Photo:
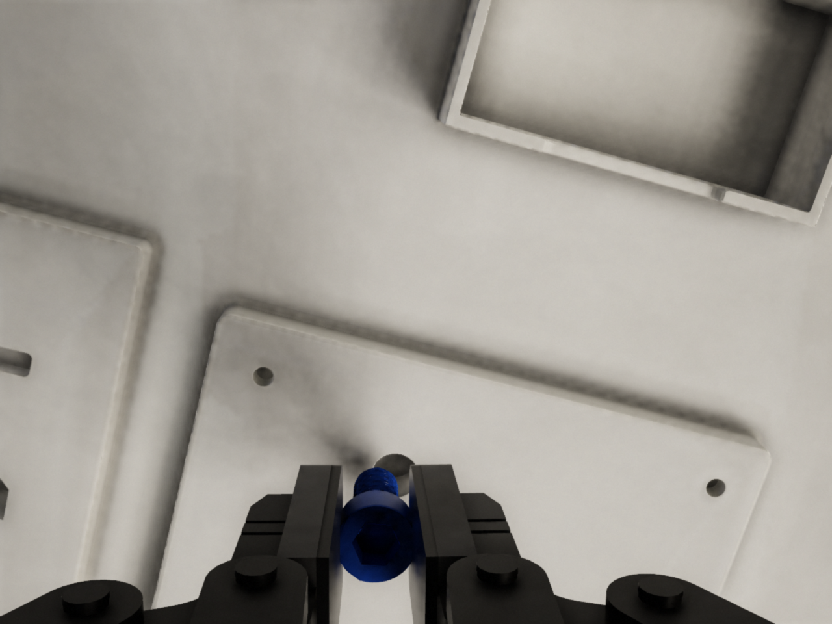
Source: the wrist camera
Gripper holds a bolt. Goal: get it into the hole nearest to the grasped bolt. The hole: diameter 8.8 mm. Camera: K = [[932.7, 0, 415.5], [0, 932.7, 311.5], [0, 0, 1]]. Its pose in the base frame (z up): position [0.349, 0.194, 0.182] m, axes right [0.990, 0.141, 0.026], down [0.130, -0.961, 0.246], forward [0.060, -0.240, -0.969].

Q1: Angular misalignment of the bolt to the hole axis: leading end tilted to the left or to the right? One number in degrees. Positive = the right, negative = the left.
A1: -0.8
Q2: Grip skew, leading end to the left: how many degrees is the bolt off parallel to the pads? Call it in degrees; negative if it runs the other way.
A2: -0.2
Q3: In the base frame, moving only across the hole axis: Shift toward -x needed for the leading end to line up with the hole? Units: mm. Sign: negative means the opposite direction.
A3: -3.5
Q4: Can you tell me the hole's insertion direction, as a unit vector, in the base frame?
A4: [0.00, 0.00, -1.00]
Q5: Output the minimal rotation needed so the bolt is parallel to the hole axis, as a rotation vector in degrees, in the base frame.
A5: [7, 0, 0]
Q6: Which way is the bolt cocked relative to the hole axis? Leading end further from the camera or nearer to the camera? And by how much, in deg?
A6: 6.9° further
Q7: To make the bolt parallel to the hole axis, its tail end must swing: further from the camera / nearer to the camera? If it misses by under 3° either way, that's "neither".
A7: Further
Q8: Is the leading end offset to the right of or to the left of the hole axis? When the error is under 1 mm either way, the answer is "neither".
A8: Left
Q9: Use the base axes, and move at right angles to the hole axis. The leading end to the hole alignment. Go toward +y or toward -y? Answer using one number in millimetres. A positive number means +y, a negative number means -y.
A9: +0.5
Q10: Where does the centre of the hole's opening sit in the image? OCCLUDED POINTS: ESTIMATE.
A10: (394, 475)
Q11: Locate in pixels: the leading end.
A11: (376, 488)
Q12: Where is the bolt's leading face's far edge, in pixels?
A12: (375, 509)
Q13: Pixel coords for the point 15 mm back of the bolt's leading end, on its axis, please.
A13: (376, 515)
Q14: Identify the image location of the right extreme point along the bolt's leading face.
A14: (398, 488)
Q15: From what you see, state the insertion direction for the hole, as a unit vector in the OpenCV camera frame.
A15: [-0.03, -0.25, 0.97]
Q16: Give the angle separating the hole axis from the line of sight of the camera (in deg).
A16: 24.2
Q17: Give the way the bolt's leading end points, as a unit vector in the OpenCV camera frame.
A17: [-0.04, -0.13, 0.99]
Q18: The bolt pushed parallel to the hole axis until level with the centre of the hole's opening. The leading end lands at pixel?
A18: (376, 475)
